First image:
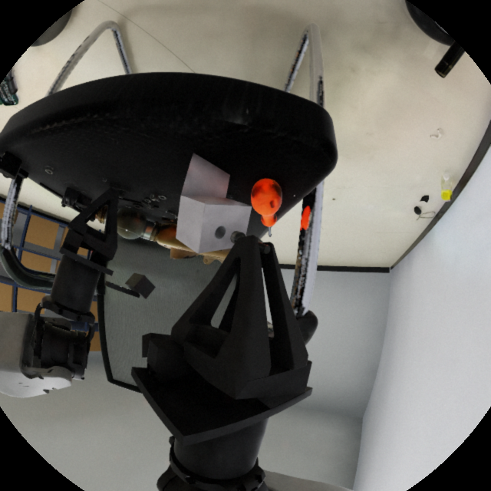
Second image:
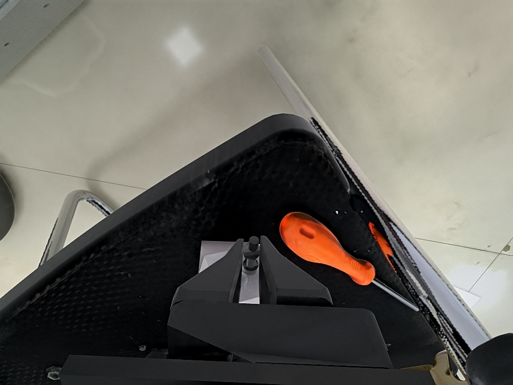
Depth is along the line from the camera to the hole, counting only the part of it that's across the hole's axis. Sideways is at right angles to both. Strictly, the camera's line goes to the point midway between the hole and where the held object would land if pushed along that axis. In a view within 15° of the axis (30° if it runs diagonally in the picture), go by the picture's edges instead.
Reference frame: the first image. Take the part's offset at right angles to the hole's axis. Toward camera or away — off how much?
4 mm away from the camera.

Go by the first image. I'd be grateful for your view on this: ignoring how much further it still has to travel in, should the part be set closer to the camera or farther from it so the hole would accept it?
closer

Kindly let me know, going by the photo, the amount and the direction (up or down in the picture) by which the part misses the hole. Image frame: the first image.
Up, 2 mm

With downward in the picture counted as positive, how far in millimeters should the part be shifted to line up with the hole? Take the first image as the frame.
+2 mm

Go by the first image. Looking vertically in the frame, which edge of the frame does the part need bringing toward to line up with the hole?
The bottom edge

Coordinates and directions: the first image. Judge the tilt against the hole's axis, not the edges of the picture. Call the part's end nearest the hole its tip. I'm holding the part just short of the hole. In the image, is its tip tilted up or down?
Down

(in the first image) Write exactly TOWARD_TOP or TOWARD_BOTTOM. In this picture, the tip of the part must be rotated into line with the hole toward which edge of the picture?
TOWARD_TOP

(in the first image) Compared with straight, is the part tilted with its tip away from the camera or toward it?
It's tilted with its tip away from the camera.

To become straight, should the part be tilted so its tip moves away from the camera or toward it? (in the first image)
It should be tilted so its tip moves toward the camera.
